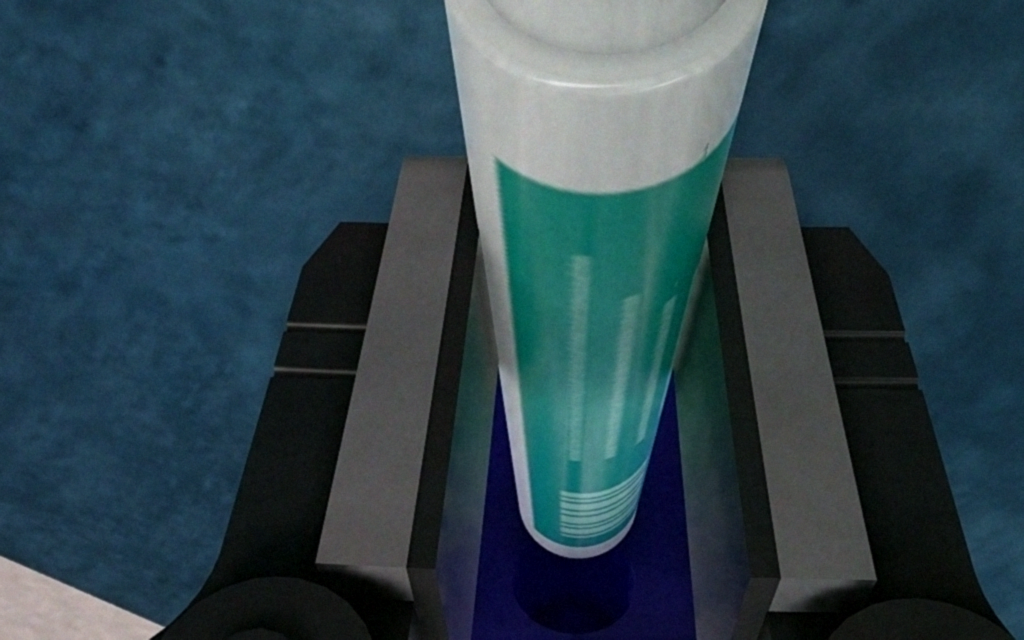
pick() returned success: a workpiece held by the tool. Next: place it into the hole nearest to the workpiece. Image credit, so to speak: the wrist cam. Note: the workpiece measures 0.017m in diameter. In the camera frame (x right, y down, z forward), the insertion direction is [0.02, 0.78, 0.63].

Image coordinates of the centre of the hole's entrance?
(573, 579)

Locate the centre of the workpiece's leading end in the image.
(577, 500)

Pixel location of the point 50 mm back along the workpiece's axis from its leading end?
(584, 367)

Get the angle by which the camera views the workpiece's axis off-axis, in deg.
15°

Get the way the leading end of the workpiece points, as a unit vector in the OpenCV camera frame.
[0.05, 0.43, 0.90]

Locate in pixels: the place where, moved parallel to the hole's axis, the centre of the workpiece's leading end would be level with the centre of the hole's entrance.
(575, 552)

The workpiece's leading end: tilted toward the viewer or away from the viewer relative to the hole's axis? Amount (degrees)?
Away, 26°

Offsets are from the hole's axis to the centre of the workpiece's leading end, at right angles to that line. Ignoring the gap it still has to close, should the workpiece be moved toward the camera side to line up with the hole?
Yes
